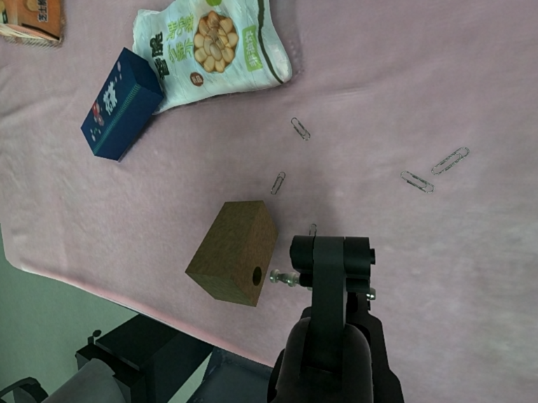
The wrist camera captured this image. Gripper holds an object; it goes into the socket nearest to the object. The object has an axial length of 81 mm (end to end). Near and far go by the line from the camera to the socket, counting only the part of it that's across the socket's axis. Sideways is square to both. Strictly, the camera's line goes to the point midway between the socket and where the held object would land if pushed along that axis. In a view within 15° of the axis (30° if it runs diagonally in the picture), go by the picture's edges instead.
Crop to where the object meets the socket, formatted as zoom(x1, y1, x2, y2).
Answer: zoom(230, 230, 330, 330)
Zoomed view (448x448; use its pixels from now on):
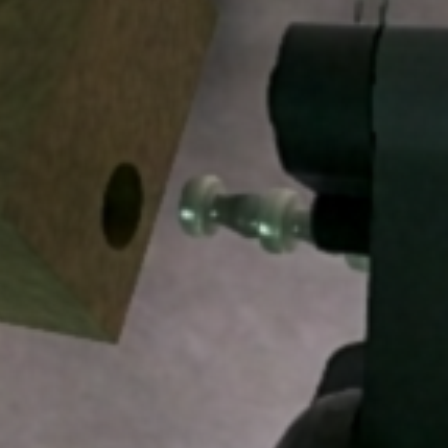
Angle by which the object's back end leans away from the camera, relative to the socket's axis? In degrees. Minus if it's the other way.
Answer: -5
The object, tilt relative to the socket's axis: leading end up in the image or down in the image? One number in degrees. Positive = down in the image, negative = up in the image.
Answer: -3
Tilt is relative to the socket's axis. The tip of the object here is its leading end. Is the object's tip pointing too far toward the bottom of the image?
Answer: No
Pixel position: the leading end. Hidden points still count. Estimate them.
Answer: [191, 204]
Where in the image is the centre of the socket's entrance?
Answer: [123, 205]
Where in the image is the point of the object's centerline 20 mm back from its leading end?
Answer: [285, 221]
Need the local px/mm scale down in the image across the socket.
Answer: 5.2
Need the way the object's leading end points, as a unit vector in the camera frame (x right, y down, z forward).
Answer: [-0.86, 0.01, 0.50]
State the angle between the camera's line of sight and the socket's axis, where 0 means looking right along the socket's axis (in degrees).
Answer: 63°
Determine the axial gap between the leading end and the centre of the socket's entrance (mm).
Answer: 16 mm
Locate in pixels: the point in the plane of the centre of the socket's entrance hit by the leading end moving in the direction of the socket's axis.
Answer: [120, 195]
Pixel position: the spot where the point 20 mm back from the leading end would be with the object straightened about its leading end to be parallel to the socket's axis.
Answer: [289, 215]
